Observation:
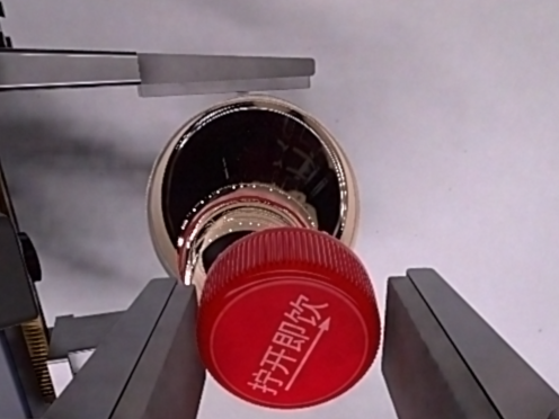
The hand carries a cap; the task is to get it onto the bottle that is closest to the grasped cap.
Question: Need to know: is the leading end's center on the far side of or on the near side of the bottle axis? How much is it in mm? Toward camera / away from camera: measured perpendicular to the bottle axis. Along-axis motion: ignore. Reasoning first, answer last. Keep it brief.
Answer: Leading end at [286, 305], bottle at [247, 286]
Gap along the axis ≈ 11.7 mm
Pushed straight on, it lands at [284, 283]
Its miss has a component of 4.1 px to the near side
Scale that way ≈ 4.93 px/mm
Offset = 4.1 / 4.93 = 0.8 mm
Answer: near side, 0.8 mm
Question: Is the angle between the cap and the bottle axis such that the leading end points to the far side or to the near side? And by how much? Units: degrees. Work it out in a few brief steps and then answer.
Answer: Leading end at [286, 305]
10 mm back along its center line: [288, 339]
If it were straight, that would be at [289, 328]
The difference has a component of 11.7 px to the far side
At about 5.72 px/mm, that's 11.7 / 5.72 = 2.0 mm
Its rear end leans asin(2.0 / 10) = 12° that way, so its leading end points to the near side
Answer: near side, 12°
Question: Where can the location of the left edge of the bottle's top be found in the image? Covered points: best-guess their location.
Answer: [182, 286]
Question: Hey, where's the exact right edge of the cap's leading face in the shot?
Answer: [371, 305]
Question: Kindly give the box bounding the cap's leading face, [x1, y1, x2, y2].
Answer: [202, 224, 372, 369]
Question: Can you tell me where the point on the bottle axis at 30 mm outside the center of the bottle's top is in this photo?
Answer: [240, 356]
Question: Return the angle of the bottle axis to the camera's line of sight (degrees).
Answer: 20°
